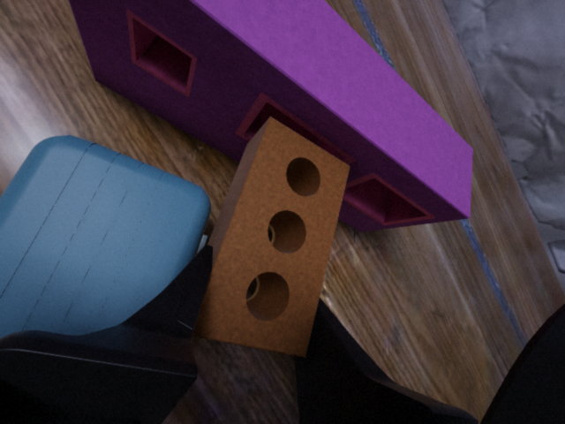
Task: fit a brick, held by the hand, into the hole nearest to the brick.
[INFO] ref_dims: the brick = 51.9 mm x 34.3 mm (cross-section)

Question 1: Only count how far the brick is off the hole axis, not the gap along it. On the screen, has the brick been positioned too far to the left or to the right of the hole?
It has been positioned too far to the right.
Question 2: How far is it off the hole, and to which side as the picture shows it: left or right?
4.0 mm to the right
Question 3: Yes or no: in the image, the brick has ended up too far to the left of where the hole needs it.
No
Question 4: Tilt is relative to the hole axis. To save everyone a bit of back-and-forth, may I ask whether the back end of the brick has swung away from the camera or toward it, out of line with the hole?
Away
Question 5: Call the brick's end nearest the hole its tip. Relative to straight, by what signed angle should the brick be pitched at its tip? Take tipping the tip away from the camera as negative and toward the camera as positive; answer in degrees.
-3°
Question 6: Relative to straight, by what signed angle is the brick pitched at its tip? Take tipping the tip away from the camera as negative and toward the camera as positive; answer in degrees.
+3°
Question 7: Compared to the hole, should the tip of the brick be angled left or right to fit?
Right.
